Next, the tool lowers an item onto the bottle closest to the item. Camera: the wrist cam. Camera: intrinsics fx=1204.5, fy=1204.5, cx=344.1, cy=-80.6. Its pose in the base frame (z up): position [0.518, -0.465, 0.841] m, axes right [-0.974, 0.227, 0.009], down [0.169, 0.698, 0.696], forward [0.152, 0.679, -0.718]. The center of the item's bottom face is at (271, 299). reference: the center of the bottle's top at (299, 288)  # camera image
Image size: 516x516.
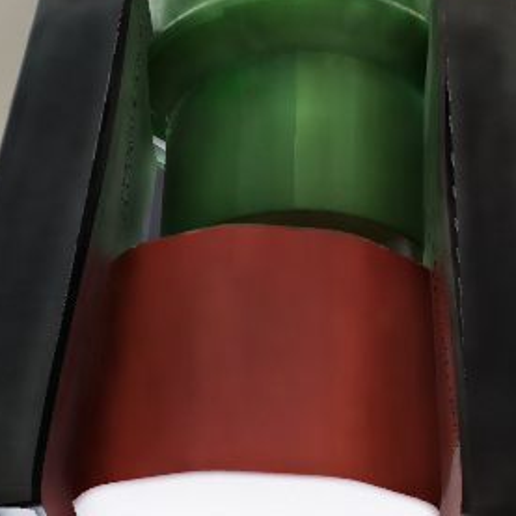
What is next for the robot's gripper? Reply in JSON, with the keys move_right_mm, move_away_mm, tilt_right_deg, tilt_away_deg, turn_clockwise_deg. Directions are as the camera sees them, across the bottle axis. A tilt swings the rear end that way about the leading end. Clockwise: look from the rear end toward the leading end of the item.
{"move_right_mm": 2.0, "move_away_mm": 3.0, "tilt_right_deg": 1, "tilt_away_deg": -6, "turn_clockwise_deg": 0}
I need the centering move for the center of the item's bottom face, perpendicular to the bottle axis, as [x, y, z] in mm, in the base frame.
[-1.0, 3.4, 0.0]
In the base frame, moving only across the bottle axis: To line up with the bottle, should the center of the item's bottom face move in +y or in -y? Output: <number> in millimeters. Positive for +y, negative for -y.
3
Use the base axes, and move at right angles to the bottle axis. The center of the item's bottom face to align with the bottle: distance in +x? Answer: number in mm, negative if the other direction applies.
-1
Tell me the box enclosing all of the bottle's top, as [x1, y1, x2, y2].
[157, 210, 441, 355]
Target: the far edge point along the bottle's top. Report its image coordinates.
(296, 356)
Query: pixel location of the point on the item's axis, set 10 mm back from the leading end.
(262, 453)
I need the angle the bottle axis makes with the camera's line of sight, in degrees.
61
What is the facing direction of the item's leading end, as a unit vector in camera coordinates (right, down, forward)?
[0.01, -0.76, 0.65]
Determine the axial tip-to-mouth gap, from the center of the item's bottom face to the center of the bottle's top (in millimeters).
2
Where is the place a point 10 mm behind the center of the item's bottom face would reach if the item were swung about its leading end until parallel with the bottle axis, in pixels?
(265, 447)
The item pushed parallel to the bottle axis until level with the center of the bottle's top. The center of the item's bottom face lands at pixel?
(272, 266)
